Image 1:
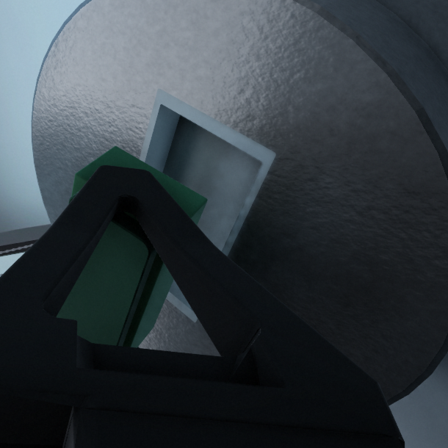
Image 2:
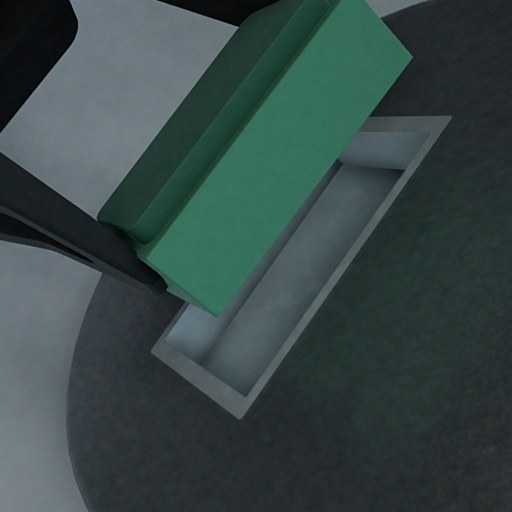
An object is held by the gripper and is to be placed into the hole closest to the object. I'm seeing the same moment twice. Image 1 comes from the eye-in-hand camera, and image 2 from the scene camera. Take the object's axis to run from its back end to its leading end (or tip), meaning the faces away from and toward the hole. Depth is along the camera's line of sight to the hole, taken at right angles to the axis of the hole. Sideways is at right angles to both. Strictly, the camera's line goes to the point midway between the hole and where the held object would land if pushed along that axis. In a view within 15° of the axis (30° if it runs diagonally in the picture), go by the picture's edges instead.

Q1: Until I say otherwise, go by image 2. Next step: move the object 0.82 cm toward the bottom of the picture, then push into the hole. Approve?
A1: Not yet. Tilt the object's back end 7.1 degrees toward the viewer, pivoting on its leading end. Then make that move, and push it straight in.
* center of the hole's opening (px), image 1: (178, 215)
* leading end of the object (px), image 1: (135, 244)
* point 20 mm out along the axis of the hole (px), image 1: (140, 242)
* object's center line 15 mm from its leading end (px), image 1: (109, 270)
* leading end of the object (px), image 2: (272, 184)
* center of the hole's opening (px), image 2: (283, 247)
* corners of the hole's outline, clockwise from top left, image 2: (312, 130), (431, 132), (245, 397), (163, 340)
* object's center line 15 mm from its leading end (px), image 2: (225, 139)
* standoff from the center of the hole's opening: 1.54 cm
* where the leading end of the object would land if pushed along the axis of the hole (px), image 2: (312, 224)
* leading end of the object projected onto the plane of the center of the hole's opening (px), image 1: (164, 224)
